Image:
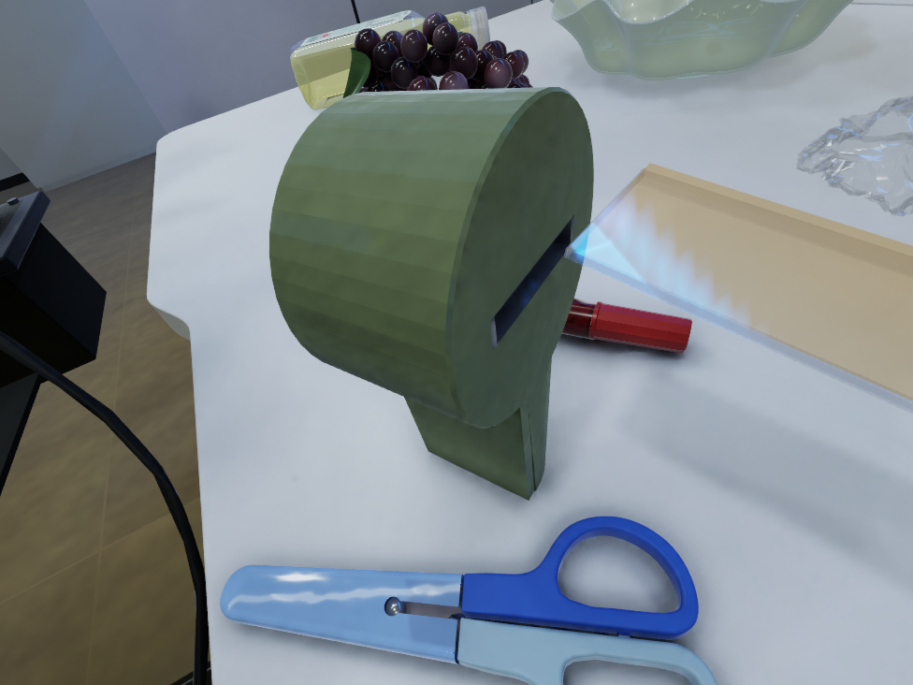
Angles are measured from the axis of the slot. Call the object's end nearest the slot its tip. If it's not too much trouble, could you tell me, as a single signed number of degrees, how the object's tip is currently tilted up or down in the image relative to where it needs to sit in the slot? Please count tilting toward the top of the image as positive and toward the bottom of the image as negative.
+13°

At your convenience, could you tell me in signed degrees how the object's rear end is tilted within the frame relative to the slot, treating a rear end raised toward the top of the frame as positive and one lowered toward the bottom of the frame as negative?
-13°

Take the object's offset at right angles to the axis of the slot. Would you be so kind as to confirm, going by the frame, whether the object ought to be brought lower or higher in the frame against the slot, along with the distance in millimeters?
Lower, 13.4 mm

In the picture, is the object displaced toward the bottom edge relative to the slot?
No
